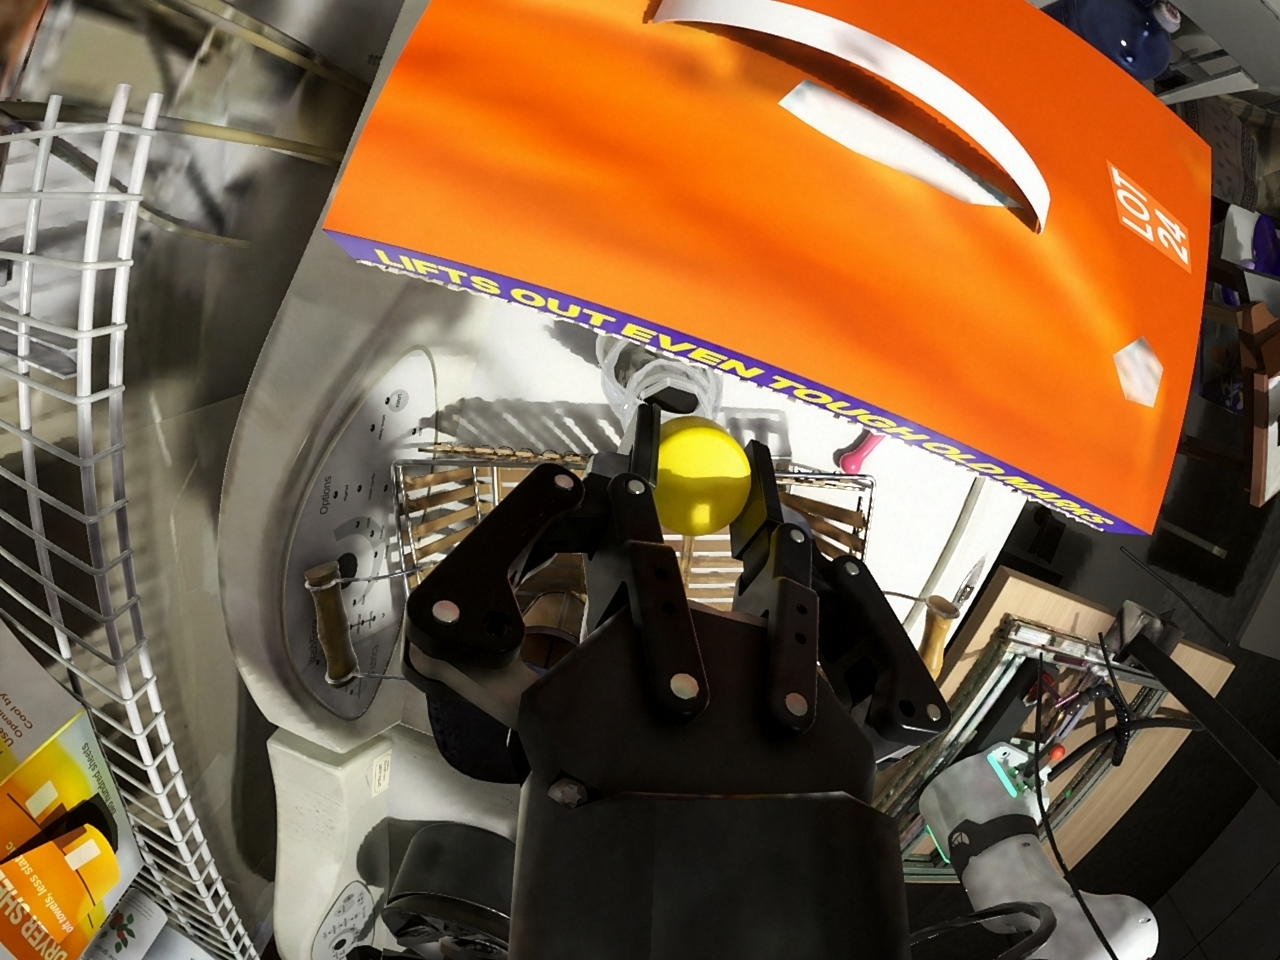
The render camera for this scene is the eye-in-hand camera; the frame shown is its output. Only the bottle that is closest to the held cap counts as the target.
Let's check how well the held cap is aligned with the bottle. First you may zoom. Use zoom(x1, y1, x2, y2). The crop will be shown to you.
zoom(580, 360, 780, 560)
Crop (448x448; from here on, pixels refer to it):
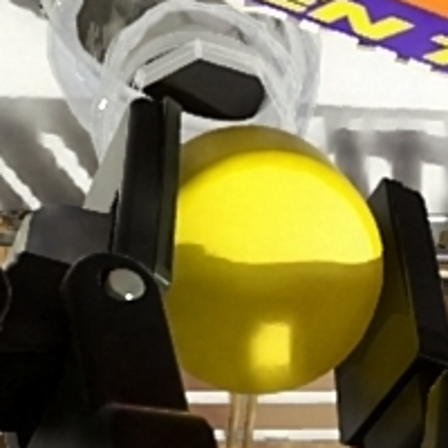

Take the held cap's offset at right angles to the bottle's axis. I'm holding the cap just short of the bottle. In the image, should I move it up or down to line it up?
up

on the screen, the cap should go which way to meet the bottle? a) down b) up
b

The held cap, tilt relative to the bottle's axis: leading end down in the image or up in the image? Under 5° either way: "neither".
neither

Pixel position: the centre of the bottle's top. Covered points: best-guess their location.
[206, 139]

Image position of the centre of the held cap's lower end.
[244, 244]

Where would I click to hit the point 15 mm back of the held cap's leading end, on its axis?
[265, 275]

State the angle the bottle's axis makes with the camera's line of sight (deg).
13°

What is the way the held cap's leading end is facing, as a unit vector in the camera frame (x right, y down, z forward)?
[-0.11, -0.30, 0.95]

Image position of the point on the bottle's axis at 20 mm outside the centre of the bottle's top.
[209, 167]

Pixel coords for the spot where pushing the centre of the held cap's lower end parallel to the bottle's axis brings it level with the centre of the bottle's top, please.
[235, 189]

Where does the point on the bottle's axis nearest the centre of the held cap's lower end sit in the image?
[211, 186]
